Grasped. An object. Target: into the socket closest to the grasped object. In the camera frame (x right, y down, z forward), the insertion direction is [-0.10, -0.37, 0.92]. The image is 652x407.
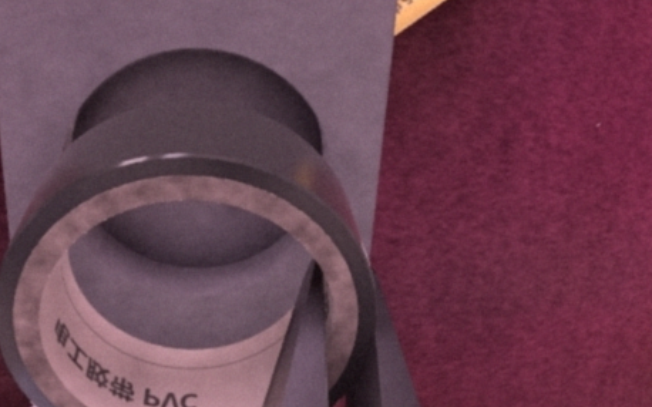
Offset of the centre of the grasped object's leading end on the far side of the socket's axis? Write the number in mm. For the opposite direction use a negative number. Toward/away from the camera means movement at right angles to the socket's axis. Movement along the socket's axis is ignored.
1
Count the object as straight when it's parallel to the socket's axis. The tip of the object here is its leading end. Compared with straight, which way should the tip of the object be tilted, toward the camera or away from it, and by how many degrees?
Away from the camera, 4°
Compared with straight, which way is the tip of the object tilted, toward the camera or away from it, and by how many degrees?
Toward the camera, 4°
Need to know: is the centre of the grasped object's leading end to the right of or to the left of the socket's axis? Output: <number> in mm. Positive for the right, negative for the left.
0
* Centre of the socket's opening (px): [198, 180]
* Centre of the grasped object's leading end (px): [194, 251]
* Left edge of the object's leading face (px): [27, 246]
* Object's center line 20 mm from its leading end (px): [190, 321]
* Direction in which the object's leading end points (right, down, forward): [-0.08, -0.43, 0.90]
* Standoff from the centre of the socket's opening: 31 mm
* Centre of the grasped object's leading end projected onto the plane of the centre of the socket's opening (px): [196, 183]
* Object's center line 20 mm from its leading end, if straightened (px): [191, 314]
